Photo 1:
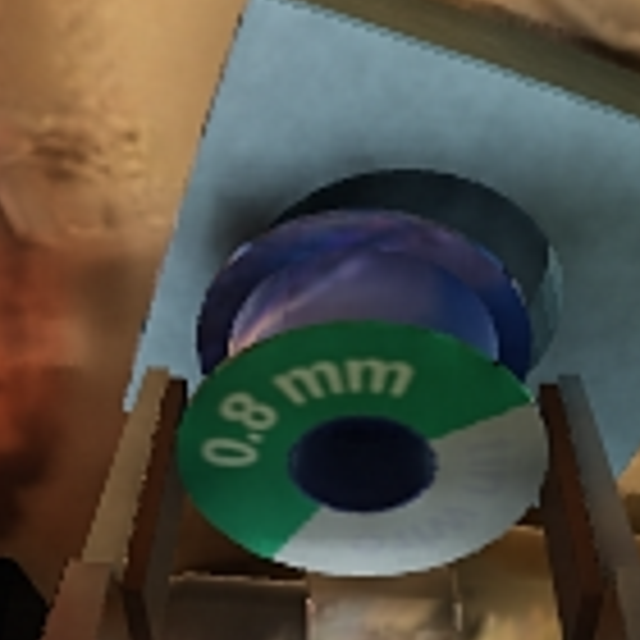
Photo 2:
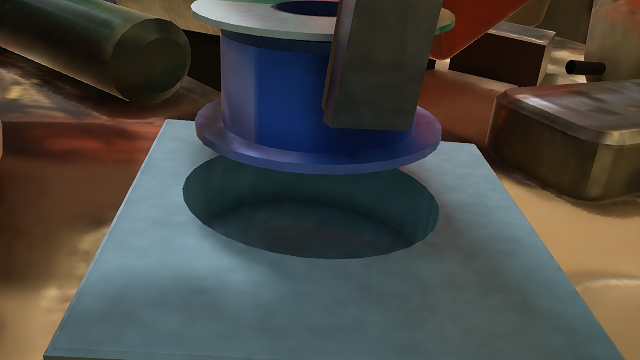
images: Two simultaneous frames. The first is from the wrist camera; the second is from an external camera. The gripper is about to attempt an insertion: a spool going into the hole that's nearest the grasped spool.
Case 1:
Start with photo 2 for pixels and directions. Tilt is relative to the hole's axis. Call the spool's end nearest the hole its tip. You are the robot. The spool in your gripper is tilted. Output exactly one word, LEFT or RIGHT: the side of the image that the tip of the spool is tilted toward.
RIGHT

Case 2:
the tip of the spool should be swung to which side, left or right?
left

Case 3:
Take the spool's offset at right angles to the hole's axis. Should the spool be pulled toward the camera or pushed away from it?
pulled

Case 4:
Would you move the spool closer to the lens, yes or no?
Yes

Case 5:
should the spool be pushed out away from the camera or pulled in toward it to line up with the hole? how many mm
pulled in toward the camera, 7.6 mm
